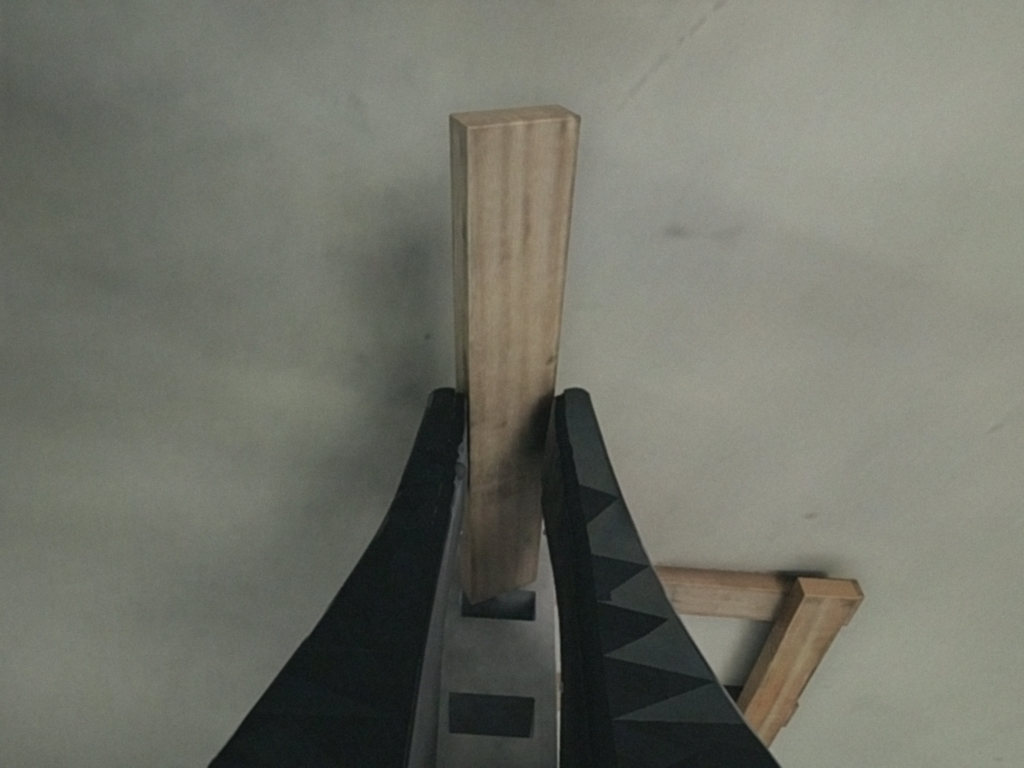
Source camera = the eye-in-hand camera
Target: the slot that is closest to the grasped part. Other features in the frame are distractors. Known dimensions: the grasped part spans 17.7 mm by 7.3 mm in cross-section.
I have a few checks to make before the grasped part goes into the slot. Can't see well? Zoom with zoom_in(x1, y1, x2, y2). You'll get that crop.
zoom_in(360, 410, 630, 680)
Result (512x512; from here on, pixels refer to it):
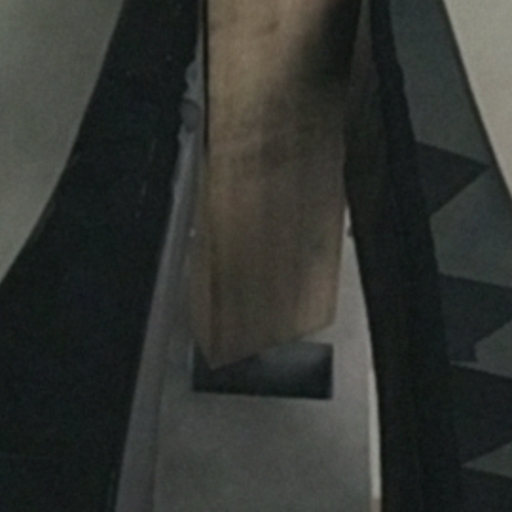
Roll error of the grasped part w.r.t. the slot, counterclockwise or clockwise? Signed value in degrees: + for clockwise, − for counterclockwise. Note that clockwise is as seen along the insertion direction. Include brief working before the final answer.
Across its leading end, its midline runs from (200, 349) to (324, 304)
Matched to the slot, that would run from (195, 322) to (331, 330)
So it's rolled about 27° counterclockwise
Answer: -27
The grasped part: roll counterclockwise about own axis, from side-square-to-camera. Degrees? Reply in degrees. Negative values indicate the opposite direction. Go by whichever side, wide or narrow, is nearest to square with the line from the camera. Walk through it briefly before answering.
Across its leading end, its midline runs from (200, 349) to (324, 304)
Square to the camera, that would run from (195, 324) to (331, 328)
So it's rolled about 26° counterclockwise
Answer: 26
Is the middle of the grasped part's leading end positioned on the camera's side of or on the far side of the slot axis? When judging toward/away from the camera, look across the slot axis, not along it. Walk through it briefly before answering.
Leading end at (263, 326), slot at (260, 366)
Gap along the axis ≈ 6.4 mm
Pushed straight in, it lands at (261, 356)
Its miss has a component of 10.2 px away from the camera
Scale that way ≈ 6.51 px/mm
Offset = 10.2 / 6.51 = 1.6 mm
Answer: Far side
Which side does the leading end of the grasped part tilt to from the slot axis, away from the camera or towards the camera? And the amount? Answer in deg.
1 degree away
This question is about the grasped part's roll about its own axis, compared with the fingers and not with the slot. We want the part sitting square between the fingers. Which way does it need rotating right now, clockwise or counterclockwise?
It needs rotating clockwise, by 25°.
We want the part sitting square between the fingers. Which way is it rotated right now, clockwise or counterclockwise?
Right now it's rotated counterclockwise, by 25°.
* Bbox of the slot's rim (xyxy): [184, 334, 333, 400]
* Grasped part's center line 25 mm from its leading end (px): (268, 197)
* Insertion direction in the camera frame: [-0.05, 0.81, 0.58]
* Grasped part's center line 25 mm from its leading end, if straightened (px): (270, 193)
